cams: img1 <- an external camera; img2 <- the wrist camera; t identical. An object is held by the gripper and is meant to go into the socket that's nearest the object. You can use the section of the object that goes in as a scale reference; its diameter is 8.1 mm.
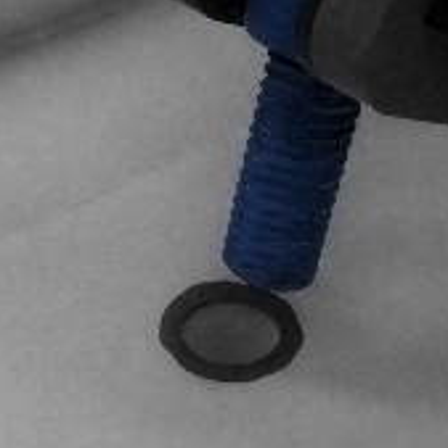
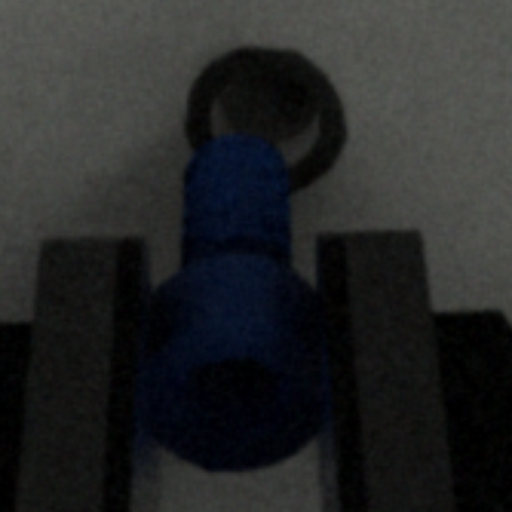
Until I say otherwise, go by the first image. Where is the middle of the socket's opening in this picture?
x=230, y=329
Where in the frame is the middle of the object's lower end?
x=267, y=268
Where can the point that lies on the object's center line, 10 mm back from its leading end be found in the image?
x=293, y=162
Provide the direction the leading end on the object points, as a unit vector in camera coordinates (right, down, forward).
[-0.13, 0.86, 0.50]
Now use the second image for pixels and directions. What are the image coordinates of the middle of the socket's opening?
x=264, y=123
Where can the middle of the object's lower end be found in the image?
x=236, y=174
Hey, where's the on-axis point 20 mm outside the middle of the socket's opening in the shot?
x=253, y=196
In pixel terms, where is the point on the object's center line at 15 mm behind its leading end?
x=237, y=283
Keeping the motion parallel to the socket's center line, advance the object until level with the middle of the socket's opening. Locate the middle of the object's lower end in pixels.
x=241, y=148
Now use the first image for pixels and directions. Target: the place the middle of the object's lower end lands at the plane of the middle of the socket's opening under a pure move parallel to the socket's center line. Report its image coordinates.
x=262, y=331
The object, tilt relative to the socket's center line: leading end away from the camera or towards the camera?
towards
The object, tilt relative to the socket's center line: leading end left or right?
left
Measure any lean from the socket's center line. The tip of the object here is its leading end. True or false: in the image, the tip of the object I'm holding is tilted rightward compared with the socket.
False
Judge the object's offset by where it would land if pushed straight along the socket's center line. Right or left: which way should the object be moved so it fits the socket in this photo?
left
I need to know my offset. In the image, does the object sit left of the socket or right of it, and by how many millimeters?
Right of it, 2.8 mm
